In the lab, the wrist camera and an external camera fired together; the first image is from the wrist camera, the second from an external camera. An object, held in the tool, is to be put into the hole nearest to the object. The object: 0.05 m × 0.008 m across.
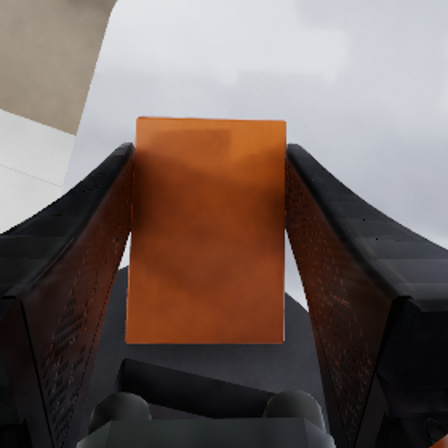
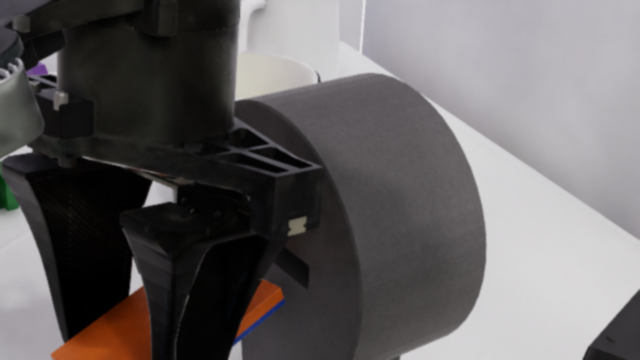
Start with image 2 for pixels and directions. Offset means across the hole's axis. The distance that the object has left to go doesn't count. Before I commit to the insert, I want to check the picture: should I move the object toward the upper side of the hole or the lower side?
Move it toward the upper side in the picture.
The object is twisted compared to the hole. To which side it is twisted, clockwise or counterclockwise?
Counterclockwise
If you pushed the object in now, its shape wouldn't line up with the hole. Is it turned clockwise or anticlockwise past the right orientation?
It's turned anticlockwise past it.
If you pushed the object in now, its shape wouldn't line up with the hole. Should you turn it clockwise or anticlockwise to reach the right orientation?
Turn it clockwise.
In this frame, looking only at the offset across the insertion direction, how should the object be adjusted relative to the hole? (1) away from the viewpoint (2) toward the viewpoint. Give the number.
2
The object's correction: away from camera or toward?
Toward the camera.
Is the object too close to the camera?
No.
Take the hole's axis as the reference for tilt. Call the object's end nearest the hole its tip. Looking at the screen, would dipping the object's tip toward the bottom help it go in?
Yes
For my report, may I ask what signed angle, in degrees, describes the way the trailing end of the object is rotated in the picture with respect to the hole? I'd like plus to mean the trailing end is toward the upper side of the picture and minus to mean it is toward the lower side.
-18°
